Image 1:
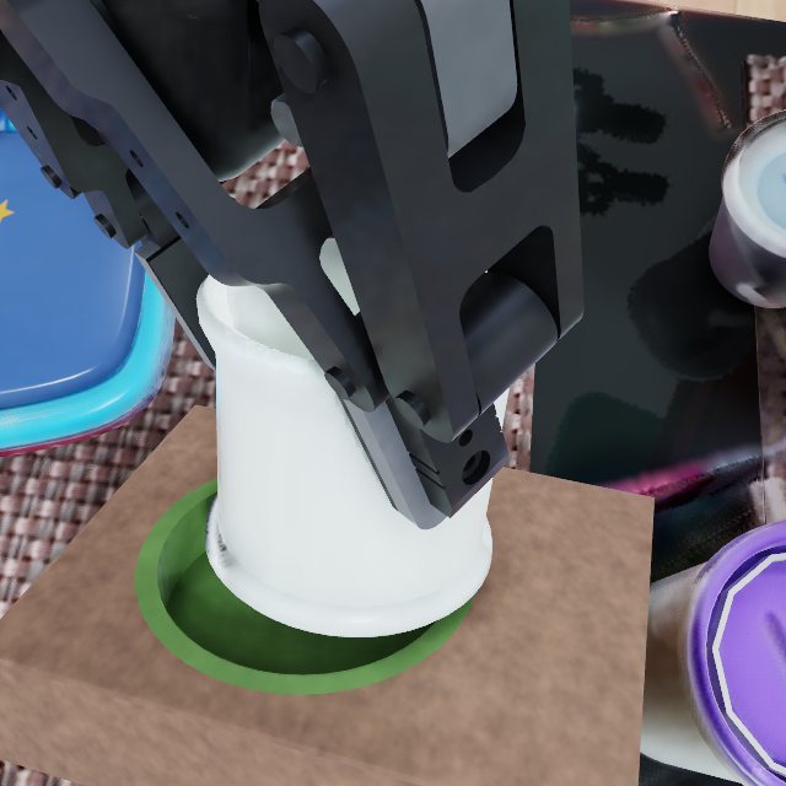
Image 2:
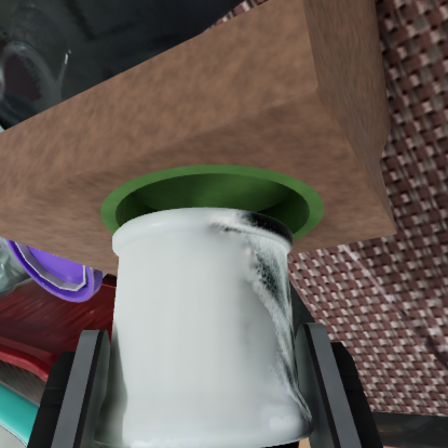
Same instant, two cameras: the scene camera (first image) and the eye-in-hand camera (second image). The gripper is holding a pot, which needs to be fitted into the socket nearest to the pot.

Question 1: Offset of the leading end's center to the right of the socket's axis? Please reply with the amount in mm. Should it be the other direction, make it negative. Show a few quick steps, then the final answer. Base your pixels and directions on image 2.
Leading end at x=203, y=238, socket at x=212, y=221
Gap along the axis ≈ 2.7 mm
Pushed straight in, it lands at x=203, y=231
Its miss has a component of 9.3 px to the left
Scale that way ≈ 2.77 px/mm
Offset = 9.3 / 2.77 = 3.4 mm
Final answer: -3.4

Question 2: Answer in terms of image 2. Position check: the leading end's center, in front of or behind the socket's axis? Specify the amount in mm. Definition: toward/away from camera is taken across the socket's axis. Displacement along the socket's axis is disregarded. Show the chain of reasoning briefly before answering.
Image 2: leading end at x=203, y=238, socket at x=212, y=221
Image 1: leading end at x=349, y=538, socket at x=308, y=557
Let g be the gap along the axis, d the offset away from image 2's camera, and s the offset to the right in image 2
s ≈ -3.4 mm
In image 2 it looks 6.2 mm out along the axis: 0.92 g + 0.4 d + 0.01 s = 6.2
In image 1 it looks 9.3 mm across the axis (right is positive): 0.8 d - 0.6 s = 9.3
Solving: g = 2.8 mm, d = 9.1 mm
Final answer: behind, 9.1 mm

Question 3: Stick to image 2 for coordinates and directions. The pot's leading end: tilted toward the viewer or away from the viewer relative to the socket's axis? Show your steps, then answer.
If it were straight, the pot would be seen about 69° from end-on
It's seen about 73° from end-on
Its rear end leans 73 - 69 = 4° away from the viewer, so its leading end points toward the viewer
Final answer: toward

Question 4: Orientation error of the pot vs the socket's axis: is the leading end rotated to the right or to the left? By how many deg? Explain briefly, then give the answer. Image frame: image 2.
Leading end at x=203, y=238
50 mm back along its center line: x=203, y=392
If it were straight, that would be at x=203, y=392
The difference has a component of 0.1 px to the left
At about 3.22 px/mm, that's 0.1 / 3.22 = 0.0 mm
Its rear end leans asin(0.0 / 50) = 0° that way
Final answer: 0°

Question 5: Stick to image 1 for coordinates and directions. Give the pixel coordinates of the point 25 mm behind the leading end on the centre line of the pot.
x=357, y=447

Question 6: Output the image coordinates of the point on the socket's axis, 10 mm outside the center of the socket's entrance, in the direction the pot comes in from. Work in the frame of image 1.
x=308, y=523

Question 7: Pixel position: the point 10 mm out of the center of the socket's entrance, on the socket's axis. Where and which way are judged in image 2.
x=213, y=248

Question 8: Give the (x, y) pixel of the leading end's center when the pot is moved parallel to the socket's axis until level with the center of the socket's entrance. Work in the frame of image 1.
x=349, y=547

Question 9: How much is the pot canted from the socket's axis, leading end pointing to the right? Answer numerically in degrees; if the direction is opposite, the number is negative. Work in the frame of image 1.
-3

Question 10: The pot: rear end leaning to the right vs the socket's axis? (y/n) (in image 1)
yes
